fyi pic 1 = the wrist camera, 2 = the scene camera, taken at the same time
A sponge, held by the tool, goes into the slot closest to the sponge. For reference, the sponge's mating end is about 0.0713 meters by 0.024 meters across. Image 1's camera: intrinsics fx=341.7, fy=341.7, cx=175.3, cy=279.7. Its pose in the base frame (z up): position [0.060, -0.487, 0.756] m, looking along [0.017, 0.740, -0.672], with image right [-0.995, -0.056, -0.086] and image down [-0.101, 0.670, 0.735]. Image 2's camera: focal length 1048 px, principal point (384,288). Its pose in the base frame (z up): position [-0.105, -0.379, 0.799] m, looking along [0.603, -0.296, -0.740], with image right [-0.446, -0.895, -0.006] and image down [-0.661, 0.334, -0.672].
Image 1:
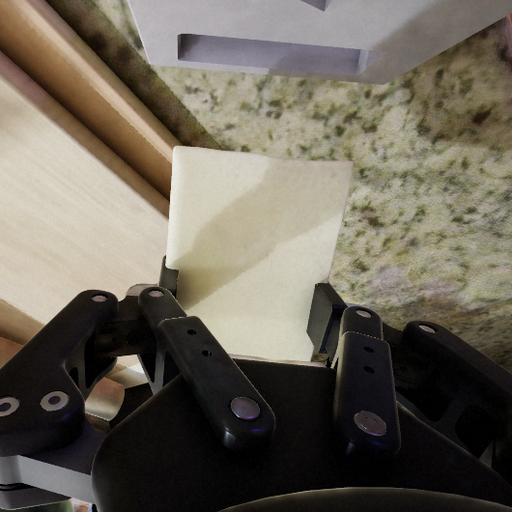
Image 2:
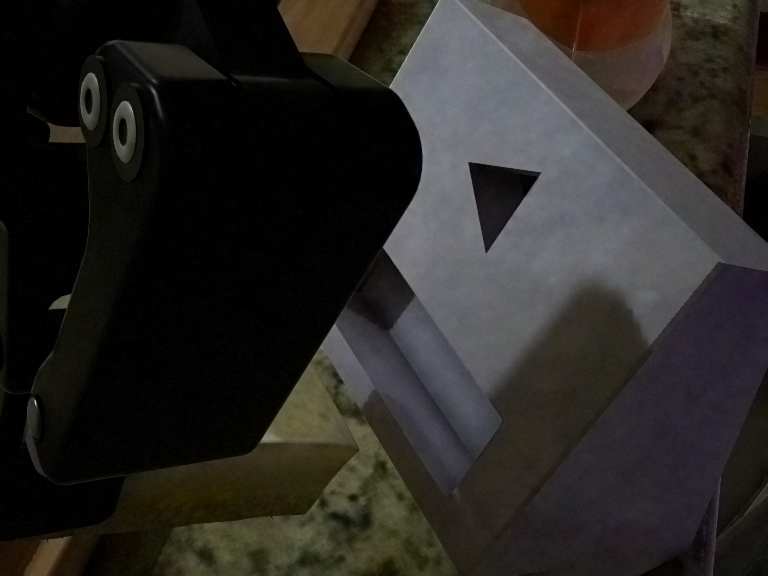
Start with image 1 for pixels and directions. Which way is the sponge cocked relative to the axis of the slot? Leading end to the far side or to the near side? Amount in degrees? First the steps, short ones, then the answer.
If it were straight, the sponge would be seen about 84° from end-on
It's seen about 84° from end-on
Its tail end leans 84 - 84 = 0°
So: 0°

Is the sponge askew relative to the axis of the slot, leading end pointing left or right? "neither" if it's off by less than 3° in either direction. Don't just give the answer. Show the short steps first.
Leading end at (258,155)
50 mm back along its center line: (242,272)
If it were straight, that would be at (241,272)
The difference has a component of 0.7 px right
At about 2.26 px/mm, that's 0.7 / 2.26 = 0.3 mm
Its tail end leans asin(0.3 / 50) = 0° that way
So: neither

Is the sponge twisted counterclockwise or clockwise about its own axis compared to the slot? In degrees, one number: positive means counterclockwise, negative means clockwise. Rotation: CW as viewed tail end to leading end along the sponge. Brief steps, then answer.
Across its leading end, its midline runs from (174,147) to (343,162)
Matched to the slot, that would run from (174,148) to (344,162)
So it's rolled about 1° clockwise
So: -1

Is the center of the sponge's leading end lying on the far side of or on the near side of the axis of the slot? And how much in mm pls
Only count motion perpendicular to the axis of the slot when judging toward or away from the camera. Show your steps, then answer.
Image 1: leading end at (258,155), slot at (273,56)
Image 2: leading end at (270,356), slot at (398,345)
Let g be the gap along the axis, d the offset away from image 1's camera, and s the offset to the right in image 1
s ≈ -0.1 mm
In image 1 it looks 34.2 mm out along the axis: 0.94 g + 0.33 d = 34.2
In image 2 it looks 4.3 mm across the axis (down is positive): 0.85 d + 0.52 s = 4.3
Solving: g = 34.6 mm, d = 5.1 mm
So: 5.1 mm to the far side

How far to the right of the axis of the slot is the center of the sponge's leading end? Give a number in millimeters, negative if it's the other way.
-0.1

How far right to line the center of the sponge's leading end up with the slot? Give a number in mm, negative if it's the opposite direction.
0.1

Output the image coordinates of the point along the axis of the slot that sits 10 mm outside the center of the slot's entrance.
(269,85)

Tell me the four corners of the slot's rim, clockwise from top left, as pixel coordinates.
(175,32), (391,50), (356,75), (178,60)

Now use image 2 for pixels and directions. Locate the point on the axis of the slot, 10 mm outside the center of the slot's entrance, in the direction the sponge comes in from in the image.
(366,343)

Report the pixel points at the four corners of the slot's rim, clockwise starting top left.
(356,210), (506,419), (445,500), (311,286)

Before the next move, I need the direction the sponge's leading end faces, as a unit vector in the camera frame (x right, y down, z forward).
[0.76, 0.07, 0.65]

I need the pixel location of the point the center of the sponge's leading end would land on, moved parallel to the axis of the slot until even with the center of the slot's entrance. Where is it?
(389,362)

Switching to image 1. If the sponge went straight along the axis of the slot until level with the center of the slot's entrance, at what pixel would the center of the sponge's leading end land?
(272,61)
